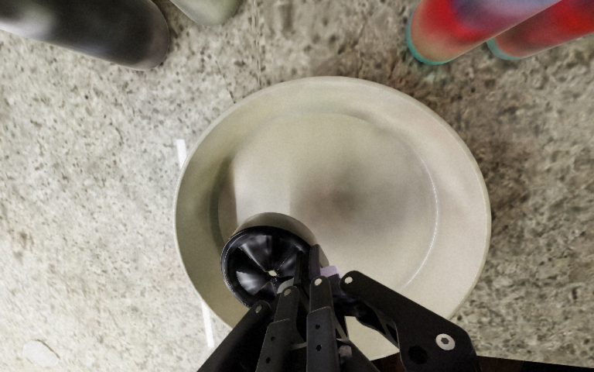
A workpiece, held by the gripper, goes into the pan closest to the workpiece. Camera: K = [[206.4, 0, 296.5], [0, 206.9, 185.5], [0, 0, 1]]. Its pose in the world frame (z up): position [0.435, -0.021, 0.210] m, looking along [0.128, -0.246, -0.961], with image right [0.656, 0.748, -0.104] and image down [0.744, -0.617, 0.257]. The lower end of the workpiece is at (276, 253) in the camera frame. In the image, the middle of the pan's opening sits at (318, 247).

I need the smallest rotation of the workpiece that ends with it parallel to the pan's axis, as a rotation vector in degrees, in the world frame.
[-1, 0, 0]
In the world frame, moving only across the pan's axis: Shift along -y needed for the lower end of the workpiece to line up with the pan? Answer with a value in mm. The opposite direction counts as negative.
-35.9
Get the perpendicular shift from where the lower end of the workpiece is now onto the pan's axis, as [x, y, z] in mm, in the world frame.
[19.4, 35.9, 0.0]
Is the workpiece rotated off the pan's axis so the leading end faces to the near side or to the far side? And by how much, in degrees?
near side, 1°
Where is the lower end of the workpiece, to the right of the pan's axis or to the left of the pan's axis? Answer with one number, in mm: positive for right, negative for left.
-37.8
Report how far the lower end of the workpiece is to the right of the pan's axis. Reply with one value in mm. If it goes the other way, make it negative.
-37.8
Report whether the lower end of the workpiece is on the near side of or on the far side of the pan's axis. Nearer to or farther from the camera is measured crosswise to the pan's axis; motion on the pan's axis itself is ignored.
far side
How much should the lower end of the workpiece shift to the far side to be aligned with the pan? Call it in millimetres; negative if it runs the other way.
-15.3
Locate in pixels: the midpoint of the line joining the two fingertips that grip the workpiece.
(313, 257)
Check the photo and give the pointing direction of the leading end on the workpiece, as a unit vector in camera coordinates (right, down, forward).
[0.12, -0.28, 0.95]
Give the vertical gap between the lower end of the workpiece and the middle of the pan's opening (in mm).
0.4 mm
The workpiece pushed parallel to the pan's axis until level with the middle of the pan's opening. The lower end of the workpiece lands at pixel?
(276, 253)
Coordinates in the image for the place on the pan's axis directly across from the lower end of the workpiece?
(318, 247)
